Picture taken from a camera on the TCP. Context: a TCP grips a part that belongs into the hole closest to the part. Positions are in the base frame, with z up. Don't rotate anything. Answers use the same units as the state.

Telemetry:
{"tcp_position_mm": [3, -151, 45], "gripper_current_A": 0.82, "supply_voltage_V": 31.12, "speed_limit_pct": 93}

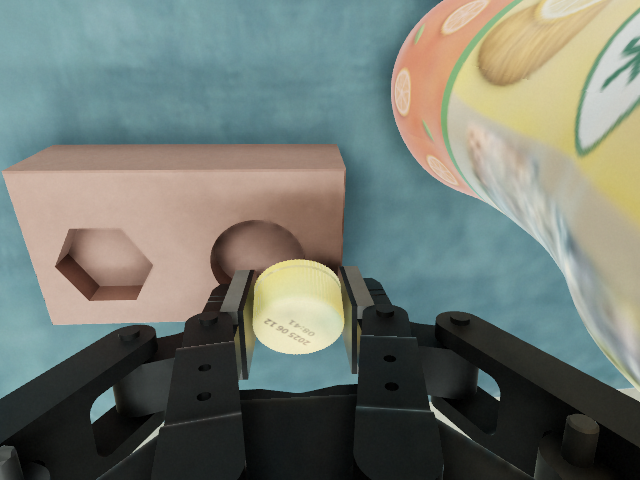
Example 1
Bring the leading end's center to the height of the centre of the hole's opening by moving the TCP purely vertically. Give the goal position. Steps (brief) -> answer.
Now at [3, -151, 45]
Move by [0, 0, -10]
x: 3 + 0 = 3
y: -151 + 0 = -151
z: 45 - 10 = 35
Answer: [3, -151, 35]
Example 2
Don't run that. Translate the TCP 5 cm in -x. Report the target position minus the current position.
[-50, 0, 0]
